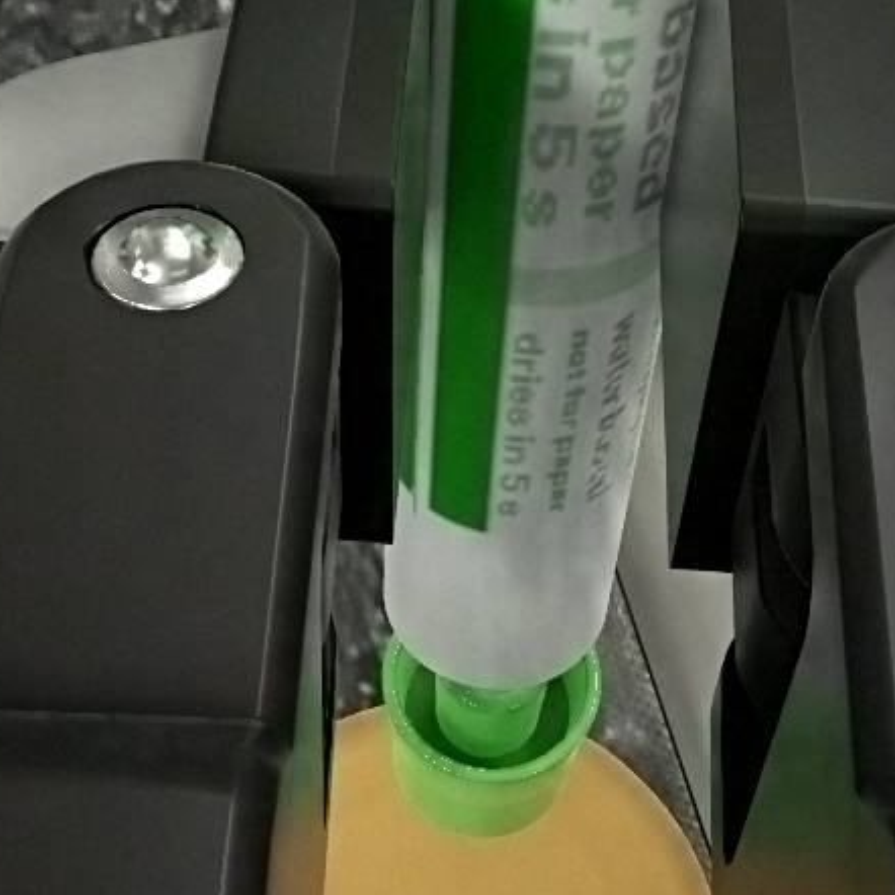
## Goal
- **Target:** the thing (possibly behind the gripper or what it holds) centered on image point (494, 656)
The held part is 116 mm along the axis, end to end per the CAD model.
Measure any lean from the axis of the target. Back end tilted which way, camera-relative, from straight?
Away from the camera.

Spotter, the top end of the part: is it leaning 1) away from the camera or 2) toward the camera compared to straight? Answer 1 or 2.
1
